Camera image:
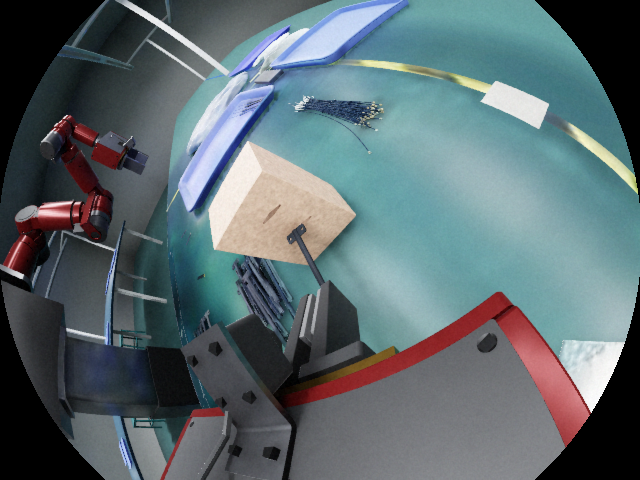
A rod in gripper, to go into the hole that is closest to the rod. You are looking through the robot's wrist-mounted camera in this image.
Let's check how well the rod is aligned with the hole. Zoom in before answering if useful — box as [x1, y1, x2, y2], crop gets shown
[240, 180, 360, 300]
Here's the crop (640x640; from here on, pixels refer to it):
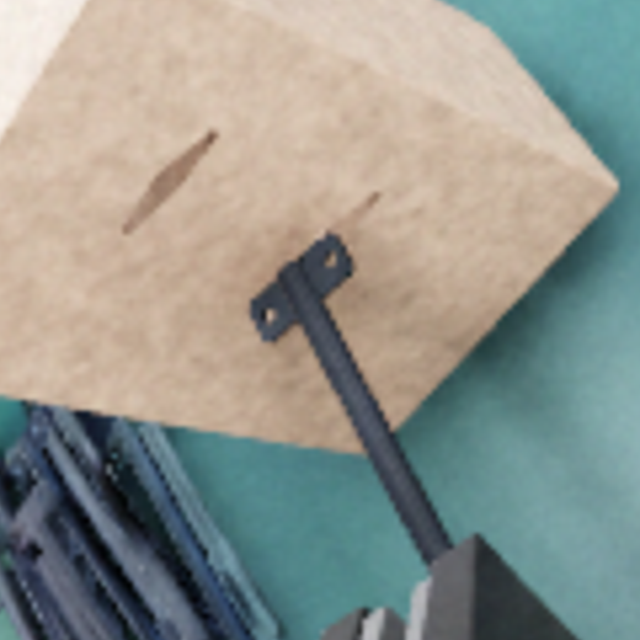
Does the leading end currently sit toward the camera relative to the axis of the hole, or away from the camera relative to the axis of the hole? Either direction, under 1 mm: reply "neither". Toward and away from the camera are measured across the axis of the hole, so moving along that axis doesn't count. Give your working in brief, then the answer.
Leading end at (288, 267), hole at (333, 236)
Gap along the axis ≈ 3.2 mm
Pushed straight in, it lands at (280, 252)
Its miss has a component of 11.6 px toward the camera
Scale that way ≈ 4.49 px/mm
Offset = 11.6 / 4.49 = 2.6 mm
So: toward
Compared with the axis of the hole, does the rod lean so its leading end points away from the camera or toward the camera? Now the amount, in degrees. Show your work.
If it were straight, the rod would be seen about 50° from end-on
It's seen about 60° from end-on
Its rear end leans 60 - 50 = 10° away from the camera, so its leading end points toward the camera
So: toward, 10°
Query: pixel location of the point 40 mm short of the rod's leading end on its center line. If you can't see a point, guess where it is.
(413, 507)
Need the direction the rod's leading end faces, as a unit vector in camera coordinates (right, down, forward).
[-0.45, -0.79, 0.42]
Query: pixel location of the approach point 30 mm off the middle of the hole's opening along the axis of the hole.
(420, 388)
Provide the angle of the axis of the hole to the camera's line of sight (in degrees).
50°
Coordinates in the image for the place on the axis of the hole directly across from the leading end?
(342, 251)
